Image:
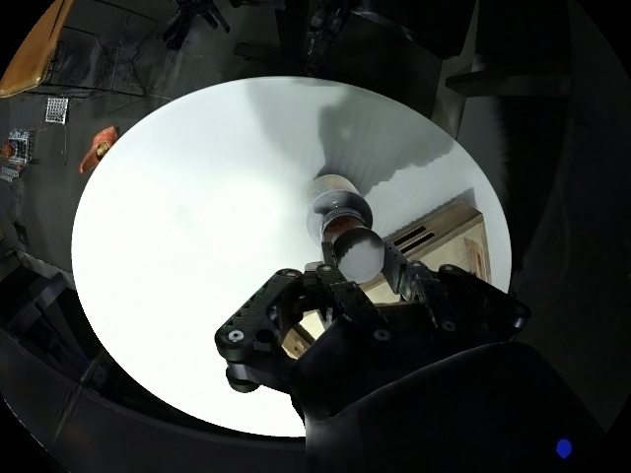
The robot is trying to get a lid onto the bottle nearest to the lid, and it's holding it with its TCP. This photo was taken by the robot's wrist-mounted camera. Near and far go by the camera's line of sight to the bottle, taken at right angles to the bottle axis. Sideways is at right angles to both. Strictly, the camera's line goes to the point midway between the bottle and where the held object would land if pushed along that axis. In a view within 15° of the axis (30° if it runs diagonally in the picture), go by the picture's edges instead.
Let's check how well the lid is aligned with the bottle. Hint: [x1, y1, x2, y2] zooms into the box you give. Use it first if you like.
[290, 180, 410, 300]
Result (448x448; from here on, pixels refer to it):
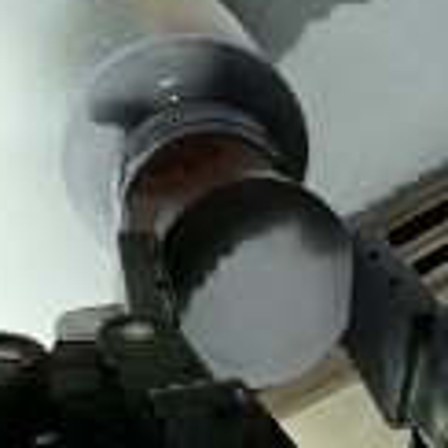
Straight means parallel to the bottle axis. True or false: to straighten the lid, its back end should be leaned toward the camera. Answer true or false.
false
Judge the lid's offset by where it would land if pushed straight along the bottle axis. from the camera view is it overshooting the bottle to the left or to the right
to the right
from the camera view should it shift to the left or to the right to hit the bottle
to the left
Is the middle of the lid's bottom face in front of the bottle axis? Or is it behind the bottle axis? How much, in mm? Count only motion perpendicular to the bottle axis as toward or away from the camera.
10 mm behind
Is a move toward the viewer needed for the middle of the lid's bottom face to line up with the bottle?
yes
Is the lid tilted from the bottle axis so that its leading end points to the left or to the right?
left
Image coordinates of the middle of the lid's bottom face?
(243, 272)
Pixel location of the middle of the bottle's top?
(207, 213)
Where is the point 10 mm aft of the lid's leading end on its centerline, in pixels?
(255, 284)
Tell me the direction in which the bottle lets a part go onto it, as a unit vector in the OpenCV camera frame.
[-0.06, -0.44, 0.90]
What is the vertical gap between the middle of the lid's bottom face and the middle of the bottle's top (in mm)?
10
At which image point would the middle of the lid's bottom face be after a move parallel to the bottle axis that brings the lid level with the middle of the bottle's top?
(234, 248)
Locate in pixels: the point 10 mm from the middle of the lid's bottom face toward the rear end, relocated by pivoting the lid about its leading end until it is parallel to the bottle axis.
(254, 300)
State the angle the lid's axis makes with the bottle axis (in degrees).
17
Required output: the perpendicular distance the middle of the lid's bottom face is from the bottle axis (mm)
10
